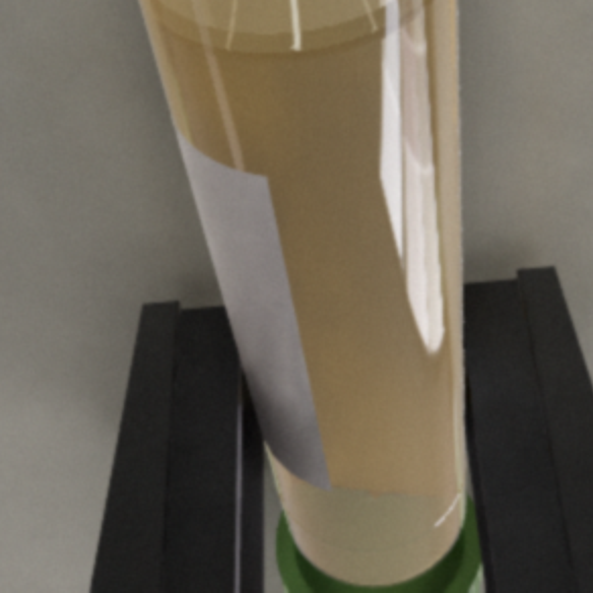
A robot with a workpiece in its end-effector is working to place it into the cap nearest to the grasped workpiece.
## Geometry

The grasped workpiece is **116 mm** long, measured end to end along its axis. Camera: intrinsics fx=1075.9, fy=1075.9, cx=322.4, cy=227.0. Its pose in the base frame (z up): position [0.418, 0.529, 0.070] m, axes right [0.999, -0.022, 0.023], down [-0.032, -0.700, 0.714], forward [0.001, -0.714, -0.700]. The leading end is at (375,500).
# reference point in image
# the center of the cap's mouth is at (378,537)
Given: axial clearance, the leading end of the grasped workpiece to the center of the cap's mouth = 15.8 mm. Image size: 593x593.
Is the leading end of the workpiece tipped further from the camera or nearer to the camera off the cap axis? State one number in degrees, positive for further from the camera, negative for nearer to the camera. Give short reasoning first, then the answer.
Leading end at (375,500)
50 mm back along its center line: (345,303)
If it were straight, that would be at (352,278)
The difference has a component of 23.4 px nearer to the camera
At about 6.24 px/mm, that's 23.4 / 6.24 = 3.7 mm
Its rear end leans asin(3.7 / 50) = 4° that way, so its leading end points further from the camera
Answer: 4

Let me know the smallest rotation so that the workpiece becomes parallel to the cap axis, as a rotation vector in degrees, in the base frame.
[-4, 0, -1]

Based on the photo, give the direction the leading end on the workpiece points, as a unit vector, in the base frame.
[0.09, -0.99, -0.05]

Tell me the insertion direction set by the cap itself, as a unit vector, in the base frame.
[0.07, -1.00, 0.02]

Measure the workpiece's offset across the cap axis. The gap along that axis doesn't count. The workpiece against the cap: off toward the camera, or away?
toward the camera

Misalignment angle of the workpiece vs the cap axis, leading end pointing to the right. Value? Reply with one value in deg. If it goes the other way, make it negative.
1

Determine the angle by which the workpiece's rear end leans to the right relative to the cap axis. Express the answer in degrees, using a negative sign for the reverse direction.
-1
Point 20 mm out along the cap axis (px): (371,469)
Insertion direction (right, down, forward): [0.09, 0.71, 0.70]
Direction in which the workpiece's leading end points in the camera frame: [0.11, 0.65, 0.75]
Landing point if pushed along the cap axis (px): (380,552)
